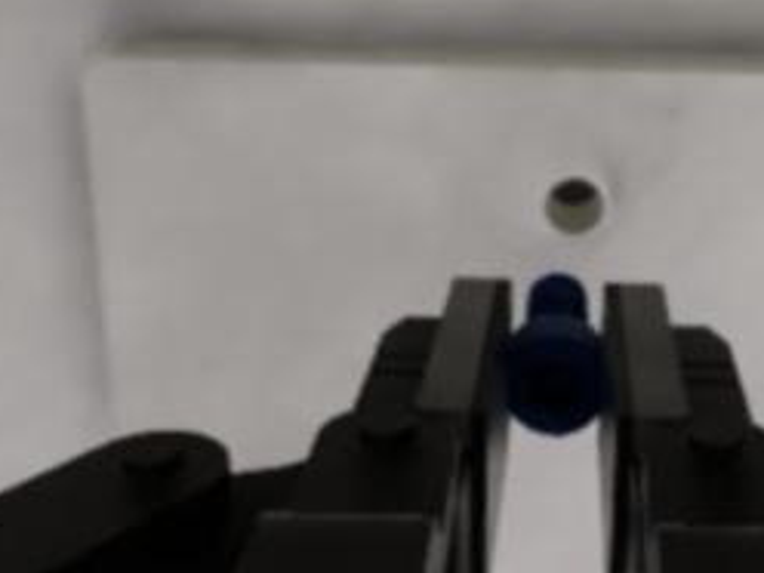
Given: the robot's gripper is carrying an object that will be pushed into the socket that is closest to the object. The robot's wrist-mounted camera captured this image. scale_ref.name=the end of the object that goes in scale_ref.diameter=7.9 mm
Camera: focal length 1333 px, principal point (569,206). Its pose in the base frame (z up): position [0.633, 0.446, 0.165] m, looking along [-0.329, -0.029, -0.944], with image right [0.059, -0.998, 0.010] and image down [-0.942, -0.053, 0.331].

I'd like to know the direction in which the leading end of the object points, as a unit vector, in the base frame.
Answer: [-0.04, -0.01, -1.00]
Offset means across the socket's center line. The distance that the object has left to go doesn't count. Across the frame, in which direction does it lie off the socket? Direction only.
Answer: left
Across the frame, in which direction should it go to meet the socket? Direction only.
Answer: right
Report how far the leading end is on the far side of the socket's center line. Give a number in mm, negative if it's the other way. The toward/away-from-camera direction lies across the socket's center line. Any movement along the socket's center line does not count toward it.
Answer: 2
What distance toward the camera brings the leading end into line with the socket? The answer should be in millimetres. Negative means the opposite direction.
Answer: 2
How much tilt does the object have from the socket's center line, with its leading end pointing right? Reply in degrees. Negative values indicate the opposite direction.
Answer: 0
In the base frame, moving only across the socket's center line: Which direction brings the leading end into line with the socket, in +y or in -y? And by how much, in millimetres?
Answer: -y, 3 mm
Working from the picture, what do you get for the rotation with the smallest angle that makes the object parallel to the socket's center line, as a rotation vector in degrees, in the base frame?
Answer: [1, -2, 0]
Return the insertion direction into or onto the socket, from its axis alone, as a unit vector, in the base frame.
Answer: [0.00, 0.00, -1.00]
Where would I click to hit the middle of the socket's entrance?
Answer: (574,206)
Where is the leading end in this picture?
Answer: (557,299)
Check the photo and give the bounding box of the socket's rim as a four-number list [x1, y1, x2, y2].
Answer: [545, 179, 603, 233]
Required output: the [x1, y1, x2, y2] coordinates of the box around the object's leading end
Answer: [527, 271, 586, 326]
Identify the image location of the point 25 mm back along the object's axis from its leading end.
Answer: (555,377)
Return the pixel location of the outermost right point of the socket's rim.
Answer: (603,206)
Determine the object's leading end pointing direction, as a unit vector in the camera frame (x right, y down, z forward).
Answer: [0.00, -0.29, 0.96]
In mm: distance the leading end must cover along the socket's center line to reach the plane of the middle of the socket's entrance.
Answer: 32 mm
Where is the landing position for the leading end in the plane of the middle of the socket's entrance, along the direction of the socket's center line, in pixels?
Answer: (557,218)
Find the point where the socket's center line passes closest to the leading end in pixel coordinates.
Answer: (577,286)
